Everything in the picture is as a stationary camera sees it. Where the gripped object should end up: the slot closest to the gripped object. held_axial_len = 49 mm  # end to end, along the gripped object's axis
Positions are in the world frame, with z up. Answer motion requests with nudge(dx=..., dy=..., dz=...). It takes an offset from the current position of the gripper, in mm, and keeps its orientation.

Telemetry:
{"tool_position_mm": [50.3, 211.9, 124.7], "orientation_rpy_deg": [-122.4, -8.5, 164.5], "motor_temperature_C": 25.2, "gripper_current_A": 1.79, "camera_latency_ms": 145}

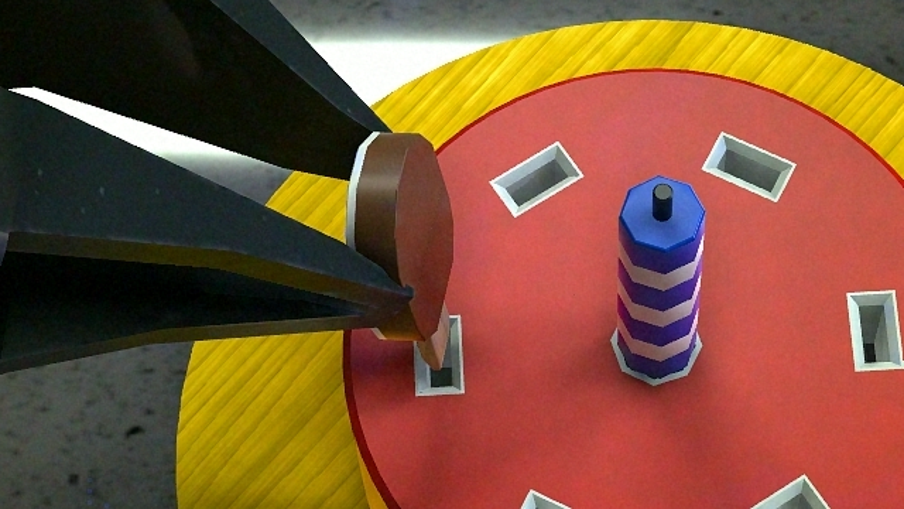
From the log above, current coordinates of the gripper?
[50.3, 211.9, 124.7]
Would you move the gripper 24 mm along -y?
nudge(dx=0.0, dy=-24.0, dz=0.0)
